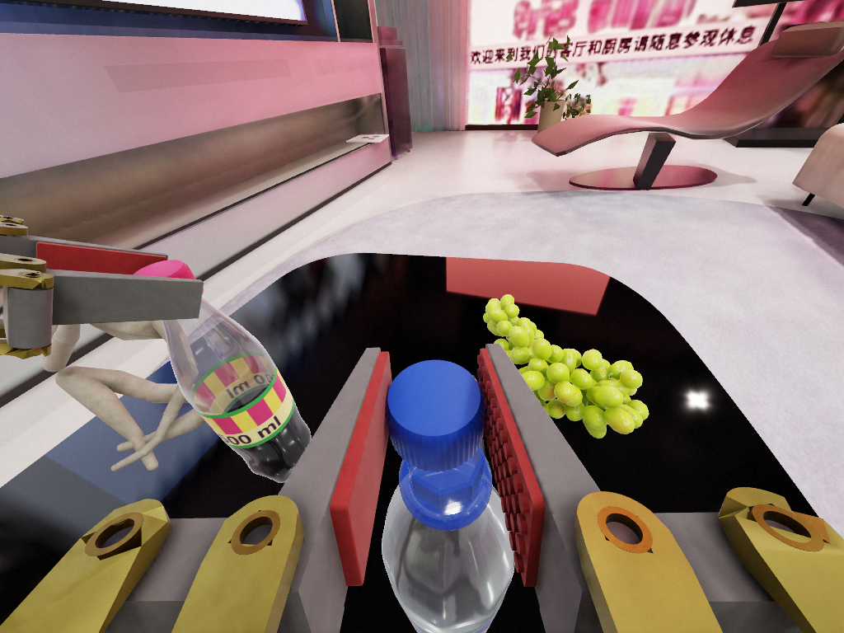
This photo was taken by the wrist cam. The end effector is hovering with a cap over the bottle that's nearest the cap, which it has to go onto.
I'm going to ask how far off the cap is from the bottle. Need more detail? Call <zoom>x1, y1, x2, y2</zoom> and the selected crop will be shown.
<zoom>360, 340, 560, 540</zoom>
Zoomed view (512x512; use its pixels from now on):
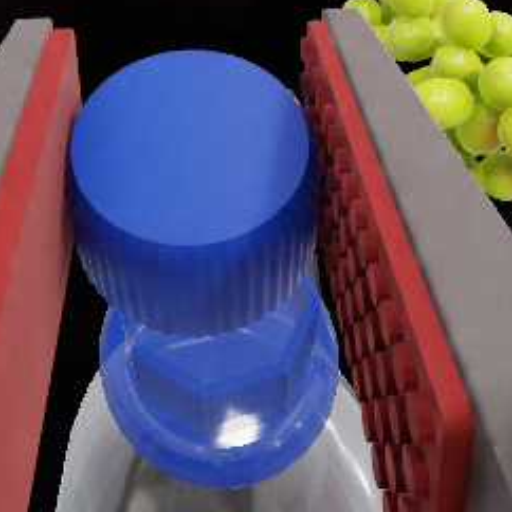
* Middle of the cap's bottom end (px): (195, 216)
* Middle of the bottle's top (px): (215, 287)
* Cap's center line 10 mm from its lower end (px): (191, 168)
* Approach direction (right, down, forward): [0.06, 0.77, 0.63]
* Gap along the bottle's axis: 0.32 cm
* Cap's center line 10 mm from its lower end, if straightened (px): (191, 169)
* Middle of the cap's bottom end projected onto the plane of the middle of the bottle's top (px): (195, 229)
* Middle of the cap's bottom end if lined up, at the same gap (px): (214, 274)

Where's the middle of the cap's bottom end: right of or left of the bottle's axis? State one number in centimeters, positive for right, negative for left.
-0.20

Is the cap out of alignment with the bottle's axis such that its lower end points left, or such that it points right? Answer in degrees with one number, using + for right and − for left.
+1

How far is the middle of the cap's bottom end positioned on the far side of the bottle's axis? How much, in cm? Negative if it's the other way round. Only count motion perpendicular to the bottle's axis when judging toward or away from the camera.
+0.77
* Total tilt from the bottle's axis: 1°
